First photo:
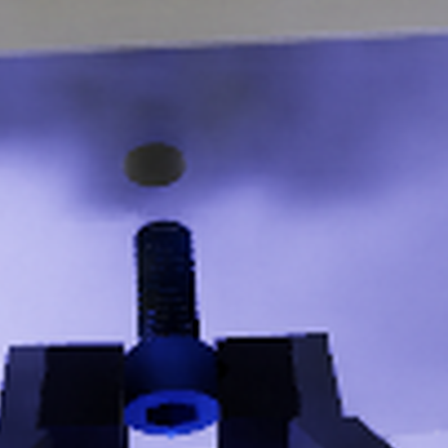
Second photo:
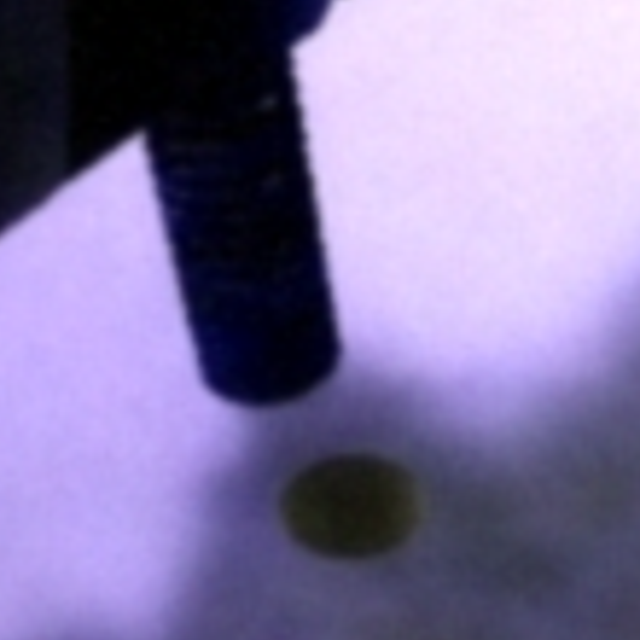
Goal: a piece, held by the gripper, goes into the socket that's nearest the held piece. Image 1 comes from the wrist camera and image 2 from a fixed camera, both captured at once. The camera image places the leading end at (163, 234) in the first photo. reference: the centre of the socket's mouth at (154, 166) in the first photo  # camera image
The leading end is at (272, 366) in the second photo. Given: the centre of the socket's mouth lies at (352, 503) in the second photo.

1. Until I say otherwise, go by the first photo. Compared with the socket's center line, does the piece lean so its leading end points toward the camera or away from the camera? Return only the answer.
Toward
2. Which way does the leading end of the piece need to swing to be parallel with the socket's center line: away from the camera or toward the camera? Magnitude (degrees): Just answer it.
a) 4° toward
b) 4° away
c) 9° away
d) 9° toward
b
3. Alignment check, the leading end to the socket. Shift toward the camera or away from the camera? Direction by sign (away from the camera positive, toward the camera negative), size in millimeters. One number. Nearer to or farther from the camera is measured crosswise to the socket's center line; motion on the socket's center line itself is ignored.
-4.4
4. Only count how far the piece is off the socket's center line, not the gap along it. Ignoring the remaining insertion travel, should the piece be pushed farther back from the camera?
No.
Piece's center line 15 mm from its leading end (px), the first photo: (167, 326)
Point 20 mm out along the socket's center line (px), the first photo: (160, 276)
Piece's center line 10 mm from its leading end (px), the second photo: (240, 208)
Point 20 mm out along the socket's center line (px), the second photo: (323, 219)
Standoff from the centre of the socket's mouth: 9.2 mm
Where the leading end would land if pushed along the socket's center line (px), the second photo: (289, 484)
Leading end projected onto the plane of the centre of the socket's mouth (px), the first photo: (160, 186)
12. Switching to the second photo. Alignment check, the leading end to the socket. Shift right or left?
Right
